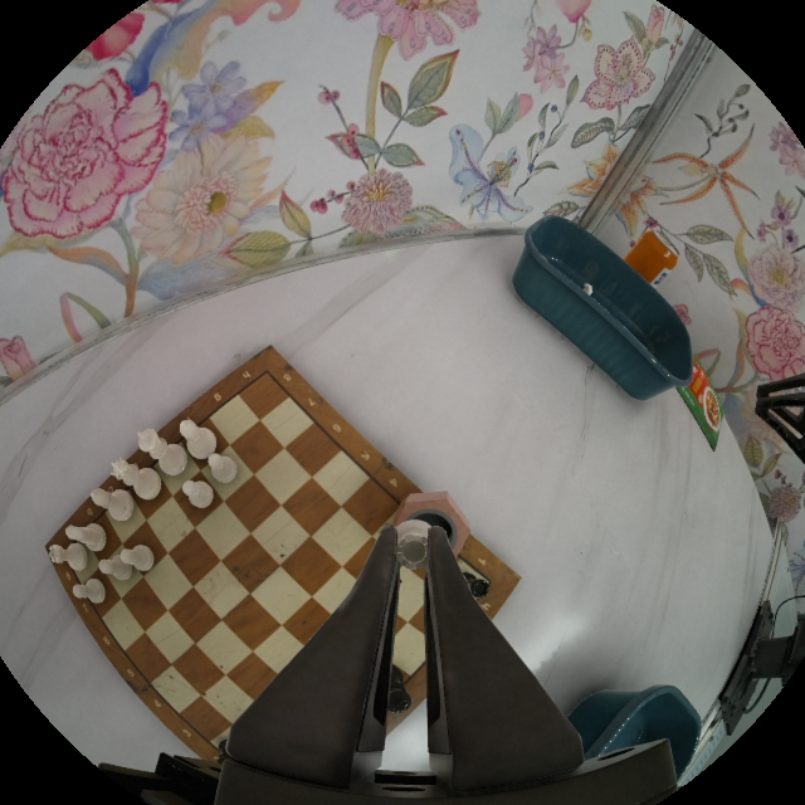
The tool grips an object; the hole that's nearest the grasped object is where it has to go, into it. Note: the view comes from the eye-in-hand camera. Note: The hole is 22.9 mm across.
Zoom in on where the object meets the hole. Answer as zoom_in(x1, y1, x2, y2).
zoom_in(330, 420, 530, 620)
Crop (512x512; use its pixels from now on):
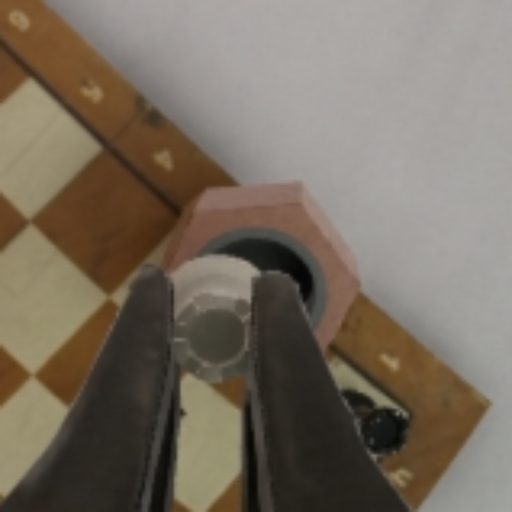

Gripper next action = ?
Tilt the object's rear end 3 deg left and 16 deg farther from the camera, pivoting on its leading end. Shift the object 5.3 mm right and 8.3 mm farther from the camera. Then push it straight in.
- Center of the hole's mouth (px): (254, 295)
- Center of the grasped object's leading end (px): (216, 315)
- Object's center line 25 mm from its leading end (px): (216, 337)
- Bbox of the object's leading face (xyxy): [154, 255, 278, 374]
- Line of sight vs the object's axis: 6 deg
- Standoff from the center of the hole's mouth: 36.0 mm
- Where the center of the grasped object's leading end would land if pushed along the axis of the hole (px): (236, 249)
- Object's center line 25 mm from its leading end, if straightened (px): (194, 386)
